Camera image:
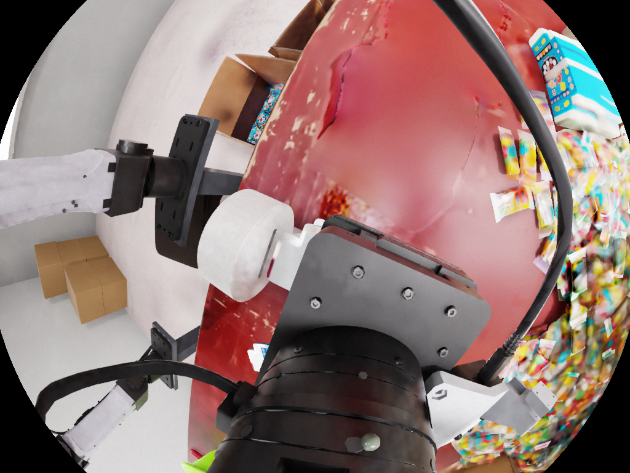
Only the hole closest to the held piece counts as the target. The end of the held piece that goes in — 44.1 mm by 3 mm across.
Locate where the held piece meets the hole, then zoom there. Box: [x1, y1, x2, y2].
[220, 210, 330, 320]
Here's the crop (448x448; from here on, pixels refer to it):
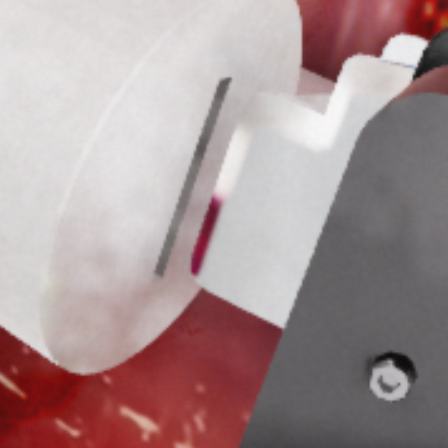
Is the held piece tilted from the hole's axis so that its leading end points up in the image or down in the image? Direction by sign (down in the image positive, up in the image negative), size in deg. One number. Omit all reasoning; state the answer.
+3
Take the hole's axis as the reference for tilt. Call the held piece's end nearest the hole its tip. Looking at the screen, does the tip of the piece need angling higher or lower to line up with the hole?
Higher
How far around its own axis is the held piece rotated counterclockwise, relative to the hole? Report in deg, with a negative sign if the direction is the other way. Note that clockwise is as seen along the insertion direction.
+2
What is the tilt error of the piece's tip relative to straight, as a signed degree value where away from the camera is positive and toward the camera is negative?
-5°
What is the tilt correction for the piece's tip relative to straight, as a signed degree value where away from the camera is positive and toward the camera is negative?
+5°
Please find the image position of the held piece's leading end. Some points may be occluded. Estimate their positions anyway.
[217, 184]
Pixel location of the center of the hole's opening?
[188, 184]
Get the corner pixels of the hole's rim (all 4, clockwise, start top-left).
[219, 79], [232, 76], [162, 278], [150, 285]
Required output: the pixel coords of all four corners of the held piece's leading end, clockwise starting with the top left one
[246, 93], [252, 90], [192, 267], [186, 272]
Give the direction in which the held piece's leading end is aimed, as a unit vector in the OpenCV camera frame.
[-0.91, -0.40, 0.13]
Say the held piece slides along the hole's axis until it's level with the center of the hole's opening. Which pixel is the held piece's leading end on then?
[195, 172]
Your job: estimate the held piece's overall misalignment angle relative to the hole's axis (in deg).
6 deg
